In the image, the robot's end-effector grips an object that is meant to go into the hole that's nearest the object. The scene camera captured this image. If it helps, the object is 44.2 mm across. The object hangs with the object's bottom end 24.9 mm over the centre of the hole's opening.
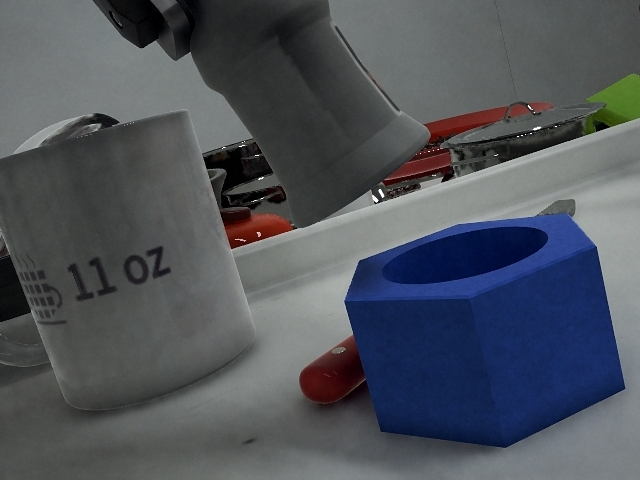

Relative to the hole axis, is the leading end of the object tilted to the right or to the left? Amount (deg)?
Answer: right, 20°

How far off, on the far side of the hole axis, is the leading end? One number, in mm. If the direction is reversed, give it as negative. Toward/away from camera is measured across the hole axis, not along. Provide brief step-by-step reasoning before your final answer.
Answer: Leading end at [363, 182], hole at [462, 253]
Gap along the axis ≈ 24.9 mm
Pushed straight in, it lands at [386, 267]
Its miss has a component of 4.3 px further from the camera
Scale that way ≈ 0.96 px/mm
Offset = 4.3 / 0.96 = 4.5 mm
Answer: 4.5

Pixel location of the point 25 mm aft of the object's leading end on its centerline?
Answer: [310, 105]

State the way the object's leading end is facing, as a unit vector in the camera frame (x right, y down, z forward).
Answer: [0.58, 0.80, 0.15]

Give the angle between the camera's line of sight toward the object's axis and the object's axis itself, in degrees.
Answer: 83°

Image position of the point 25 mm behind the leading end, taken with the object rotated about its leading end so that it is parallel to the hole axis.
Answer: [339, 91]
